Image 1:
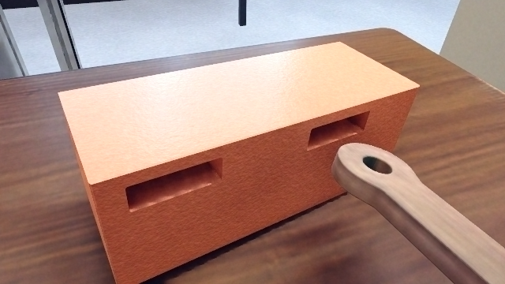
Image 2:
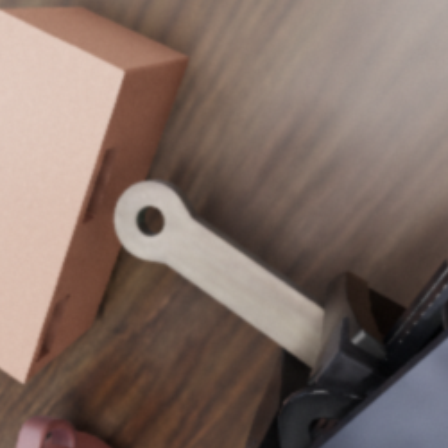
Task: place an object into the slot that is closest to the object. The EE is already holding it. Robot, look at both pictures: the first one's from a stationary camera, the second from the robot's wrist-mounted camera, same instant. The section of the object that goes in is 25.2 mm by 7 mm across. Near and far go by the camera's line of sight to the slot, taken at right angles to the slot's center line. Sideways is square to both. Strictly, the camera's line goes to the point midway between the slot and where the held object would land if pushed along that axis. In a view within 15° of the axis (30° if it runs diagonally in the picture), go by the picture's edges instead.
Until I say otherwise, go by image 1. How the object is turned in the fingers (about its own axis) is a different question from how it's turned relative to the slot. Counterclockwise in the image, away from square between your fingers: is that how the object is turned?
No

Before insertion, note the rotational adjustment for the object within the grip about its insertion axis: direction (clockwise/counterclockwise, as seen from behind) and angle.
Counterclockwise, 12°

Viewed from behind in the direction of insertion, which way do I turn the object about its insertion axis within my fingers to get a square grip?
Anticlockwise

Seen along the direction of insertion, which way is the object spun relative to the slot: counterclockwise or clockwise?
It's spun clockwise.

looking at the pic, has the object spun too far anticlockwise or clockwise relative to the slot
clockwise

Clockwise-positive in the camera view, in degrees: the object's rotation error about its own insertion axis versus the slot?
11°

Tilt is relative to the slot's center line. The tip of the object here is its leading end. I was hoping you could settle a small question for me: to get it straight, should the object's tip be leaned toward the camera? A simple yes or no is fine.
Yes

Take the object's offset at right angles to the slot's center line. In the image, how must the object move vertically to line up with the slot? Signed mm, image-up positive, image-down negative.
+3.8 mm

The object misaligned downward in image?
Yes

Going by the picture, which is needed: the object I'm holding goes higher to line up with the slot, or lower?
higher
